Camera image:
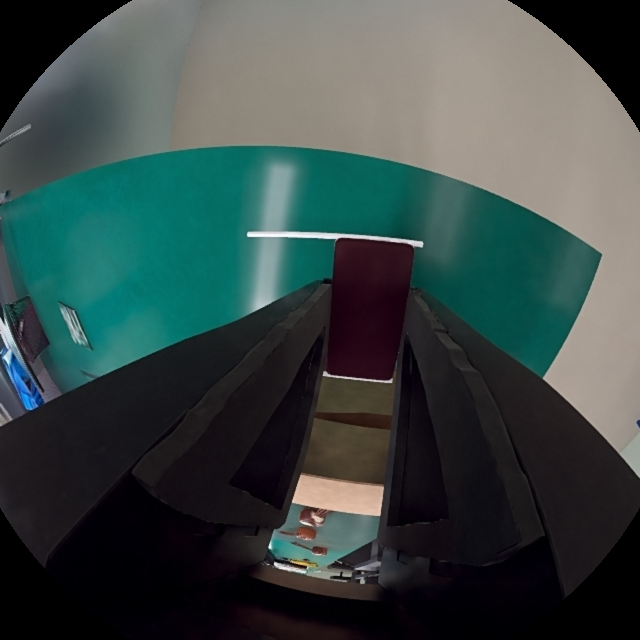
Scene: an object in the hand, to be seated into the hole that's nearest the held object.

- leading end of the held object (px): (322, 375)
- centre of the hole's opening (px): (360, 419)
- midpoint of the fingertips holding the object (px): (368, 301)
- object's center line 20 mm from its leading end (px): (327, 316)
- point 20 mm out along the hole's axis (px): (367, 386)
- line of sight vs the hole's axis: 40°
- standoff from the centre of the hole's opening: 32.6 mm
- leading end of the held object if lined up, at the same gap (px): (371, 360)
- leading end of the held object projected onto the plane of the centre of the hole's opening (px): (320, 434)
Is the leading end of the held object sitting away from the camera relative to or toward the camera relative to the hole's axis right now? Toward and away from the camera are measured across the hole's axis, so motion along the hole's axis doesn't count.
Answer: toward
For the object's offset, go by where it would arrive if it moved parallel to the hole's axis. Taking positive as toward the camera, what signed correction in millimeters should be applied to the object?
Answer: -10.9 mm
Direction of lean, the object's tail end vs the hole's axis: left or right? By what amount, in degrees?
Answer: 0°
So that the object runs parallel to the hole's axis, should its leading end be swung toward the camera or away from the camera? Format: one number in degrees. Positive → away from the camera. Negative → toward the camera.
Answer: 12
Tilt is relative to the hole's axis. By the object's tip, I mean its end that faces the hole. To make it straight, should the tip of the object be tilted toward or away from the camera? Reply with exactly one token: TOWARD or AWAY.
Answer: AWAY
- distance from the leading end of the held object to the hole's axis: 19.3 mm
